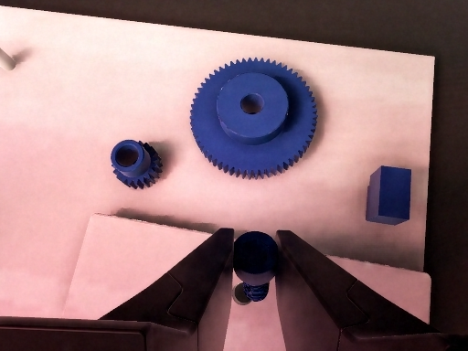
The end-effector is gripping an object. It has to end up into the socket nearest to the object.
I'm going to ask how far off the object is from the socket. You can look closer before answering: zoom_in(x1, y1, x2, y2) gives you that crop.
zoom_in(200, 220, 320, 340)
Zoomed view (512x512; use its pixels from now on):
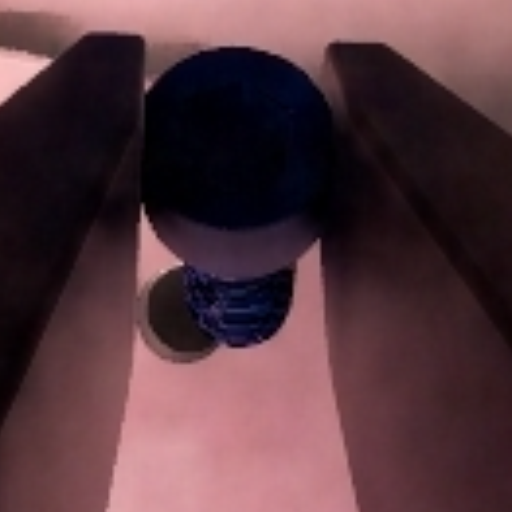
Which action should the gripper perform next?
Swing the object's tail end 22° toward the bottom of the picture, pivoting on its leading end. Move the object 5.9 mm to the left and 2.7 mm toward the bottom of the picture. Then slide it straight in.
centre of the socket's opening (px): (182, 313)
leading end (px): (238, 295)
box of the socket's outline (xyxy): [137, 266, 228, 362]
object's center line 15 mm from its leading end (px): (237, 215)
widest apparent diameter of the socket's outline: 96 px
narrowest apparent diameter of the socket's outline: 91 px
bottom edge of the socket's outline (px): (183, 362)
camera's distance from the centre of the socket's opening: 16.3 cm
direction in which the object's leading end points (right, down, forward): [0.05, 0.61, 0.79]
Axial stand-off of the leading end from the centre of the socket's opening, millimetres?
Hard to tell from nearly end-on: probably 26 to 44 mm. A look from the side would help.
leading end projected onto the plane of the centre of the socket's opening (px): (242, 285)
